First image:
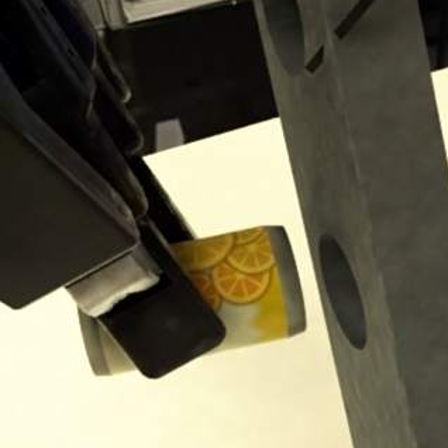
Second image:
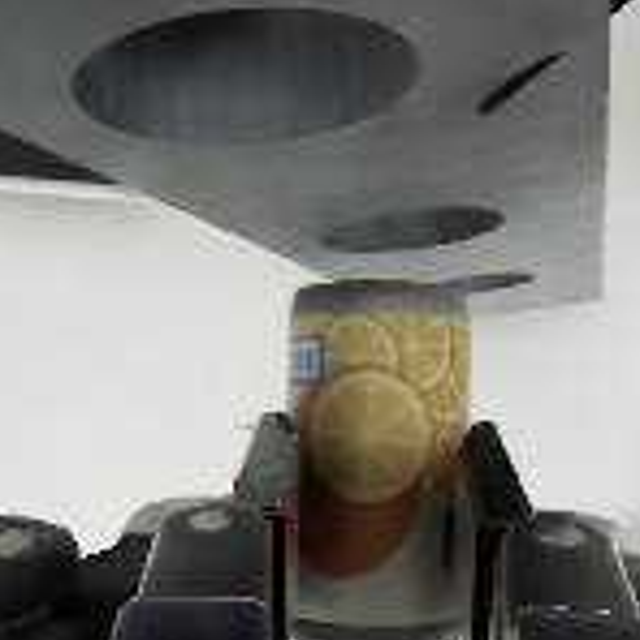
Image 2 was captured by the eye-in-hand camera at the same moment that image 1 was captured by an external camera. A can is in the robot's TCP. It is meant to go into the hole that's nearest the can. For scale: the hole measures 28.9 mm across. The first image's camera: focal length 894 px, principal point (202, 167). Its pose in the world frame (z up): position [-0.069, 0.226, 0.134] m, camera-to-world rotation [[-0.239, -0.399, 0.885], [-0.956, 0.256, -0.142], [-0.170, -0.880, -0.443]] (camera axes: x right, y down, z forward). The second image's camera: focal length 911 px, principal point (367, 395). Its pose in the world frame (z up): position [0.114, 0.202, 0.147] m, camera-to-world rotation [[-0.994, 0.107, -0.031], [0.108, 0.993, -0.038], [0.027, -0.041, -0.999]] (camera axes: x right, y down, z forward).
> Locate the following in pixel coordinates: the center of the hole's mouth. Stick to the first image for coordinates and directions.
(341, 290)
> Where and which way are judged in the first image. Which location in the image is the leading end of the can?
(293, 277)
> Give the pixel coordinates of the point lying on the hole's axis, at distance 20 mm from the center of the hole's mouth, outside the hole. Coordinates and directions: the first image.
(262, 314)
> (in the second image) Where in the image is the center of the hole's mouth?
(411, 232)
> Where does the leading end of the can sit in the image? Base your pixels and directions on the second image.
(380, 294)
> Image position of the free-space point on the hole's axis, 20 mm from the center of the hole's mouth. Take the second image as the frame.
(427, 359)
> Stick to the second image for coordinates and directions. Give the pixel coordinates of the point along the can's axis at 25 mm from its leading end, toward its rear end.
(376, 459)
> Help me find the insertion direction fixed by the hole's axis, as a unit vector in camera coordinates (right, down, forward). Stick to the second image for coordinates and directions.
[-0.12, -0.99, 0.04]
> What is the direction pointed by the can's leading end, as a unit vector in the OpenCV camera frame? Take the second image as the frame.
[0.02, -1.00, 0.05]
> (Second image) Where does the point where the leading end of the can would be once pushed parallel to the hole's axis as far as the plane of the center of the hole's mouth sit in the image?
(372, 232)
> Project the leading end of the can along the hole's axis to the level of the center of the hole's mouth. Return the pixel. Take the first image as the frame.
(330, 266)
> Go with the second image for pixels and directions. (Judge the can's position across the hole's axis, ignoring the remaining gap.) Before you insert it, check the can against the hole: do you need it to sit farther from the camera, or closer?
Farther
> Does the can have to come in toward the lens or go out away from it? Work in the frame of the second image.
out
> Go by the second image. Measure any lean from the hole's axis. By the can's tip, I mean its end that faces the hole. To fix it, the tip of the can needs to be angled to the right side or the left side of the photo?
It needs to be angled to the left side.
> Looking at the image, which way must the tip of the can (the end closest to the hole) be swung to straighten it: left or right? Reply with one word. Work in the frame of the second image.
left
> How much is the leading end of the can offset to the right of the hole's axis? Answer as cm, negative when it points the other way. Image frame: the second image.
-0.59
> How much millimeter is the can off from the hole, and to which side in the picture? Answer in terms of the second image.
5.9 mm to the left
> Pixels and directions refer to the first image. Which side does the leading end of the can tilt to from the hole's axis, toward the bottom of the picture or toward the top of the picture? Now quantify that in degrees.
5° down
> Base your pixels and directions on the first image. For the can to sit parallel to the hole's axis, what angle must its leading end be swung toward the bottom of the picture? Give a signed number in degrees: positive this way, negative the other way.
-5
